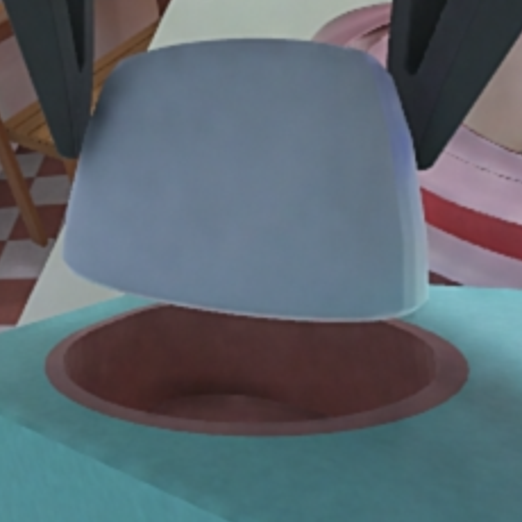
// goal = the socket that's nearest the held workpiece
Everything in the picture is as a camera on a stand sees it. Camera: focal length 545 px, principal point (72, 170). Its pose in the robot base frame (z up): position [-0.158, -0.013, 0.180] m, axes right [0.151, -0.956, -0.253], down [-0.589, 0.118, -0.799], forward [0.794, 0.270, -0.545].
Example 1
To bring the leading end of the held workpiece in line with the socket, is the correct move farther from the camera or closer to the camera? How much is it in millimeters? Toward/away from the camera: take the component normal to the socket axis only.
Farther, 0.2 mm
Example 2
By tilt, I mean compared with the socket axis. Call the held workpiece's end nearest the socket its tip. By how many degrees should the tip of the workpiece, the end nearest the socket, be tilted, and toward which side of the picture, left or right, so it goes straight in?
9.8° to the right
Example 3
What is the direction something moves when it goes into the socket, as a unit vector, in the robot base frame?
[-0.60, 0.00, -0.80]
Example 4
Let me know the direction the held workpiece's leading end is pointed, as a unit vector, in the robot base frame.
[-0.60, 0.17, -0.78]
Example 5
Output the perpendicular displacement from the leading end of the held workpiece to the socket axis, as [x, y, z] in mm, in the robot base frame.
[0.1, 0.5, -0.1]
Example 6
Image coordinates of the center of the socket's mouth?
(230, 341)
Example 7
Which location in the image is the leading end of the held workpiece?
(224, 274)
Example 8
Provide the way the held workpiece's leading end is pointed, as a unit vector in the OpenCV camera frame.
[-0.06, 1.00, -0.01]
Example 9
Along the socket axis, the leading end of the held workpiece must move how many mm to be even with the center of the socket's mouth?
12.7 mm
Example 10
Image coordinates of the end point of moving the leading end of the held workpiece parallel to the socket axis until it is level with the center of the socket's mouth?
(233, 341)
